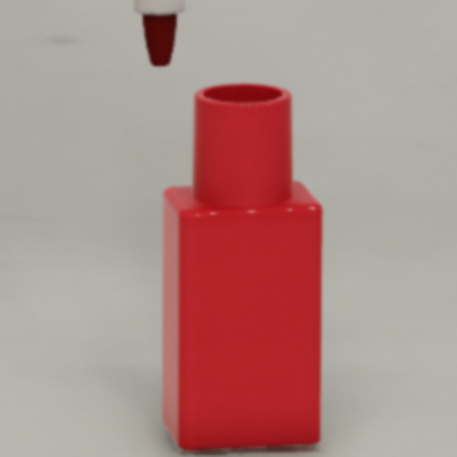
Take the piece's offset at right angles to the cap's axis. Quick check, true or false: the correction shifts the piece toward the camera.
False
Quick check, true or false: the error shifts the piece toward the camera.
True
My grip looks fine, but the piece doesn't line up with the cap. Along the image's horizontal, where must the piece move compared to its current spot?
To the right of it.
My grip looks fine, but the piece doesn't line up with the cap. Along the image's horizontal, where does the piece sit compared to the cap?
To the left of it.
